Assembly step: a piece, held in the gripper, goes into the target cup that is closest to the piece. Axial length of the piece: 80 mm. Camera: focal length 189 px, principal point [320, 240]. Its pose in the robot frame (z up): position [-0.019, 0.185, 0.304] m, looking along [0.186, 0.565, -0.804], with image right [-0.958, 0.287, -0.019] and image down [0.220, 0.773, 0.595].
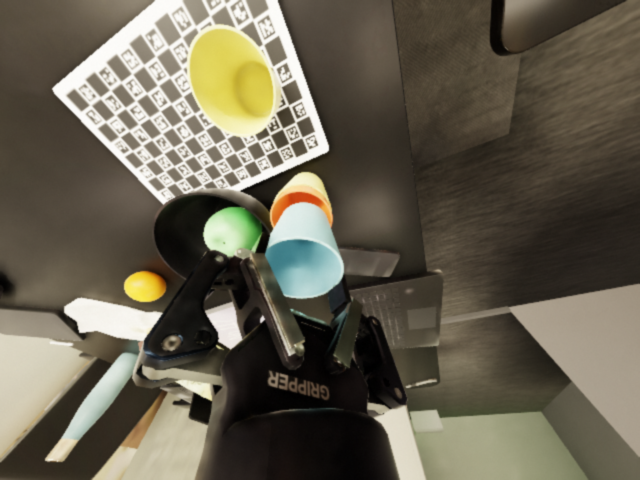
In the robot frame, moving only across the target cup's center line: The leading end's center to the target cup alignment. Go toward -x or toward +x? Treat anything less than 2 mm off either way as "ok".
+x
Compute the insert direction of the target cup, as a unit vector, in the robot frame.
[0.00, 0.00, -1.00]
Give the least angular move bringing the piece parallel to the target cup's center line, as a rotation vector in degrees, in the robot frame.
[2, 2, 0]
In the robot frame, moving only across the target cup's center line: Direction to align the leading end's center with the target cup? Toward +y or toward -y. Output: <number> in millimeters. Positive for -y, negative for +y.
3
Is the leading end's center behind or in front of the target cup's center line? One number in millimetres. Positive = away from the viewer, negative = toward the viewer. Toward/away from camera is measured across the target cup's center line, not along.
0
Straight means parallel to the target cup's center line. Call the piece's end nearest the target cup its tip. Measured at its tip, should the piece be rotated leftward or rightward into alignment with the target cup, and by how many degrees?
Rightward, 2°
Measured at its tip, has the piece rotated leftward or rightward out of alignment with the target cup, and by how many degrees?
Leftward, 2°
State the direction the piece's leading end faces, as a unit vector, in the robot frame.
[0.03, -0.03, -1.00]
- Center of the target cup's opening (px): [301, 220]
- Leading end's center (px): [304, 223]
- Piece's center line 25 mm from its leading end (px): [303, 235]
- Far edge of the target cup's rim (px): [297, 242]
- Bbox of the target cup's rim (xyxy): [272, 192, 330, 243]
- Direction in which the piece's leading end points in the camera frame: [-0.02, -0.61, 0.79]
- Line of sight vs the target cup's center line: 31°
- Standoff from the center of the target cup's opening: 6 mm
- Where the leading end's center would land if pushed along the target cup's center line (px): [304, 221]
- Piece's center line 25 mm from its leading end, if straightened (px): [302, 235]
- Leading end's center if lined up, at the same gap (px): [300, 222]
